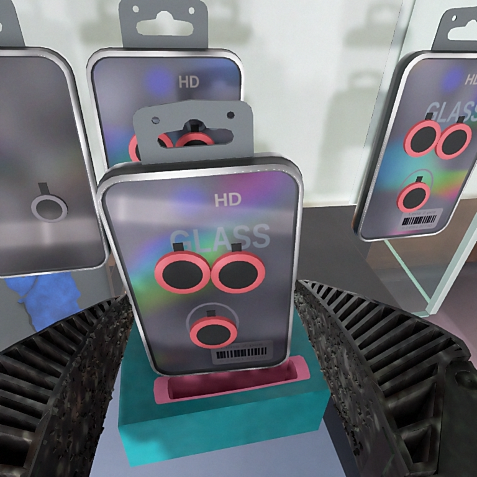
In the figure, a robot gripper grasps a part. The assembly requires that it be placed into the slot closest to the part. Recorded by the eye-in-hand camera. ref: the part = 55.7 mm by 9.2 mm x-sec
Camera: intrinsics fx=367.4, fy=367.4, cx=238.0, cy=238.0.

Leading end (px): (222,364)
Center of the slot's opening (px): (233,378)
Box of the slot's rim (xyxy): [167, 359, 296, 399]
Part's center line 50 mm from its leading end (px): (212,279)
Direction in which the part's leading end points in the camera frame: [0.04, 0.78, 0.63]
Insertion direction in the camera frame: [-0.04, 0.80, 0.60]
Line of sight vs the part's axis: 32°
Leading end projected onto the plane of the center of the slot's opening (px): (221,380)
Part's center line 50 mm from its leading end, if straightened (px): (223,275)

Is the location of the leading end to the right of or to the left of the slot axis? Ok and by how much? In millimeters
Left, 5.2 mm

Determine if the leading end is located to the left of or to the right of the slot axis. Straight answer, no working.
Left

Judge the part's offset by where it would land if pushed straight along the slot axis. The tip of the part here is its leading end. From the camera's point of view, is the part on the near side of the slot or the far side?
The near side.

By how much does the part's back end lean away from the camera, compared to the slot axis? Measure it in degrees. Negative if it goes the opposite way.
-2

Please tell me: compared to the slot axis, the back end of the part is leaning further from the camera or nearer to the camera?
Nearer

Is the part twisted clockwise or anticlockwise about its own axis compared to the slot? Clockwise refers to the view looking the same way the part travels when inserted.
Clockwise

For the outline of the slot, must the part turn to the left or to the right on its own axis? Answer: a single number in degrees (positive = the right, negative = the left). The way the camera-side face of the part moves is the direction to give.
7

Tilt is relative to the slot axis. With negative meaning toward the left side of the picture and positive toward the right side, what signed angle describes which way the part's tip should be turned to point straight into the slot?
-4°

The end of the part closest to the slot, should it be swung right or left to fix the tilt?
It should be swung left.
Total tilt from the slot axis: 5°
